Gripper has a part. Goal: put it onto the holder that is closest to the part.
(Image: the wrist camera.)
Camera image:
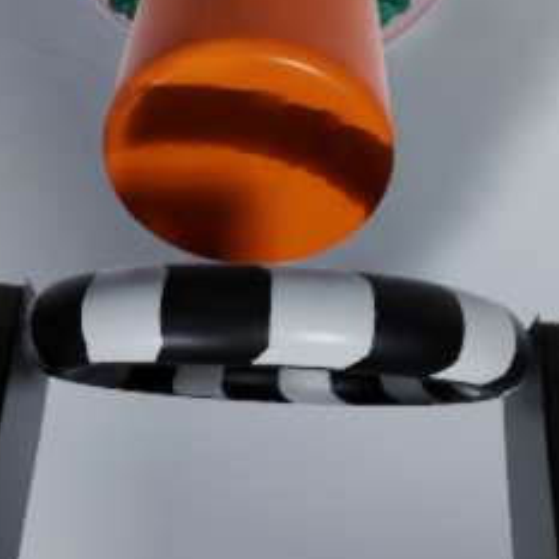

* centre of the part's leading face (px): x=279, y=302
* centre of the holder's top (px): x=247, y=170
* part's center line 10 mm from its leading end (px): x=274, y=386
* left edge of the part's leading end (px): x=46, y=288
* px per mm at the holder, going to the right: 7.3
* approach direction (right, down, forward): [0.03, -0.59, 0.81]
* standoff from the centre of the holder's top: 20 mm
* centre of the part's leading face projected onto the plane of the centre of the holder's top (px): x=283, y=190
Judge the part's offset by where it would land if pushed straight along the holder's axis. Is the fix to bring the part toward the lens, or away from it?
Toward the lens, 3 mm.
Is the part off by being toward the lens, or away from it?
Away from the lens, 3 mm.
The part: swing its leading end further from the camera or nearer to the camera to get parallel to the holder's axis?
further
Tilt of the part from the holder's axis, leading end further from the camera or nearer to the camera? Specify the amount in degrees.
33.3° nearer
